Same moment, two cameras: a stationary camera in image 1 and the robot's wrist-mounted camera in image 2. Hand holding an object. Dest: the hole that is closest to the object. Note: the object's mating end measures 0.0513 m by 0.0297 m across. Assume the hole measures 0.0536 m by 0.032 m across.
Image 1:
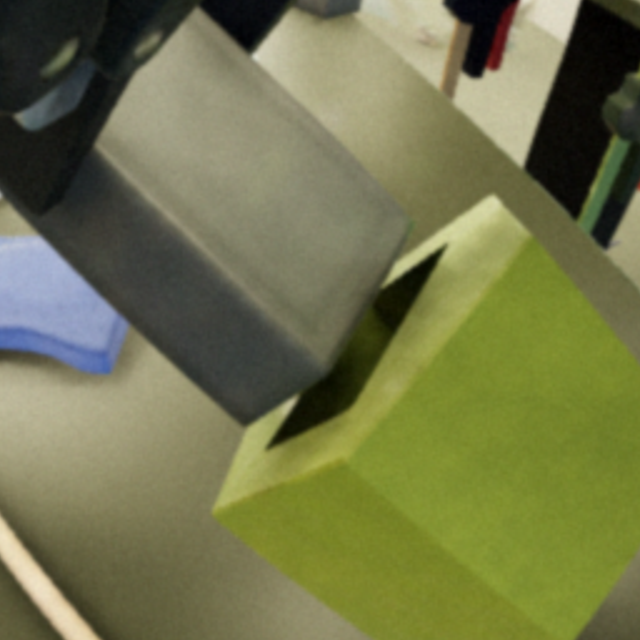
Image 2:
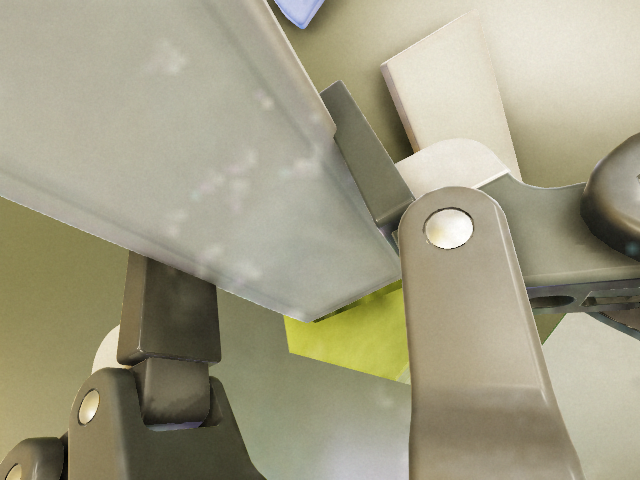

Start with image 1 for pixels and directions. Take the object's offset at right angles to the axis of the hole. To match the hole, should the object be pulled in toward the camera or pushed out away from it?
Pushed out

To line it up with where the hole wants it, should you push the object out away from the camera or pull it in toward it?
Push out
